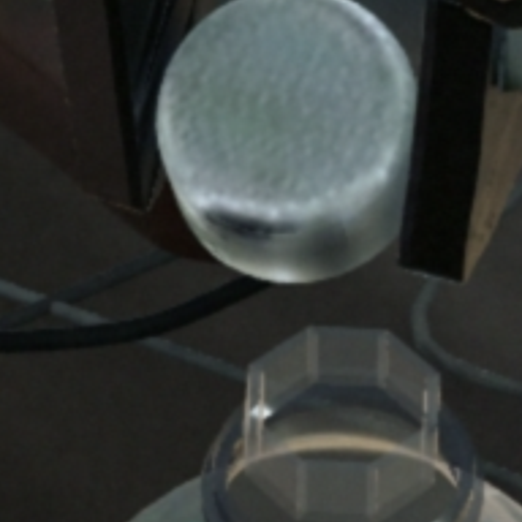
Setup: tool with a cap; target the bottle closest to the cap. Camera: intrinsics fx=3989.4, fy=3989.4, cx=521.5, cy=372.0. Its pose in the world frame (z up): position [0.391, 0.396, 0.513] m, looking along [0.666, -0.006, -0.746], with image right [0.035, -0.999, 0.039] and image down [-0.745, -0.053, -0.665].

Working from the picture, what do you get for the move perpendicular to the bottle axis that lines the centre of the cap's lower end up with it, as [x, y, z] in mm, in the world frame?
[-3.7, -4.7, 0.0]

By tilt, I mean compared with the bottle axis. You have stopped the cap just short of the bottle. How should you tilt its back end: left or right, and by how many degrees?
Right, 8°

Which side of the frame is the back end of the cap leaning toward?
Left

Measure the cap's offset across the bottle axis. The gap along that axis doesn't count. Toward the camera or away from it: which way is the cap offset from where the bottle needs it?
Away

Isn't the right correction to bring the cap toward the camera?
Yes

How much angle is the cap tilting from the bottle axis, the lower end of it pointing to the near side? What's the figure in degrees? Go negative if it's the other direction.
-22

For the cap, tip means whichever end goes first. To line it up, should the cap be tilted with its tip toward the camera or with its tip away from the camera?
Tilt it 22° with its tip toward the camera.

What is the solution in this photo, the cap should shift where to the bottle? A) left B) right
B

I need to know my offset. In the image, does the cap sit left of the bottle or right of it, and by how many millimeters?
Left of it, 4 mm

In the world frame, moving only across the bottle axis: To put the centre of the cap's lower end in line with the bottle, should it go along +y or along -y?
-y

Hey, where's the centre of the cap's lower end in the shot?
[299, 157]

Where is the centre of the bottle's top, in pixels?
[342, 398]

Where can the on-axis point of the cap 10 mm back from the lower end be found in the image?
[285, 117]

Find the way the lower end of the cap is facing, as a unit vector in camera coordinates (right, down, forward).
[0.08, 0.34, 0.94]

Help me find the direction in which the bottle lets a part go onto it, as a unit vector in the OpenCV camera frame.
[-0.04, 0.66, 0.75]

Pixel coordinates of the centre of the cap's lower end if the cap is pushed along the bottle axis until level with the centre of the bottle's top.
[300, 369]
